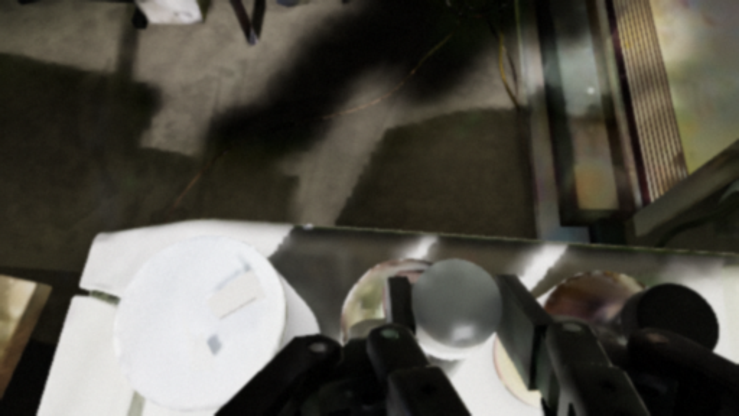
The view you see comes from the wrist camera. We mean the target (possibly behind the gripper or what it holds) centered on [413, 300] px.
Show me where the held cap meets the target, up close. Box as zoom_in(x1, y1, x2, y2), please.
zoom_in(350, 220, 540, 410)
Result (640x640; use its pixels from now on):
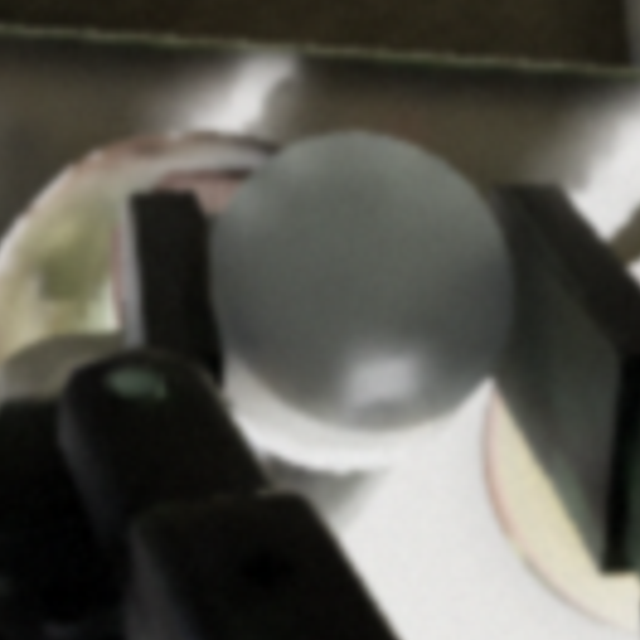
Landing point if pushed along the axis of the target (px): (325, 333)

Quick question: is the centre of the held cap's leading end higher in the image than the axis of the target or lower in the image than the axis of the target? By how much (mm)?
Lower, 6.9 mm

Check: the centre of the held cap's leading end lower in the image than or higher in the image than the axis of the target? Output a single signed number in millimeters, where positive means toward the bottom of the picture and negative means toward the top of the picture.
6.9
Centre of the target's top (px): (216, 271)
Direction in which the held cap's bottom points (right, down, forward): [-0.02, 0.43, 0.90]
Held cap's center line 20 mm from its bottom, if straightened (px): (358, 290)
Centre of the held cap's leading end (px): (333, 322)

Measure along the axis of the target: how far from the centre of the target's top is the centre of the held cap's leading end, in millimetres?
Hard to tell when looking along the axis: about 0 to 16 mm. A side view would help.

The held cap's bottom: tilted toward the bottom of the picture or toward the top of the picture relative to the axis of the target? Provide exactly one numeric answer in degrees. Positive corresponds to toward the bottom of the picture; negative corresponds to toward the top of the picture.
4

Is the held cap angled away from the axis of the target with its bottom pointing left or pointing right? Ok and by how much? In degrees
Left, 3°

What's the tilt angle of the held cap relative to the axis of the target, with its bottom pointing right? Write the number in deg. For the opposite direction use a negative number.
-3
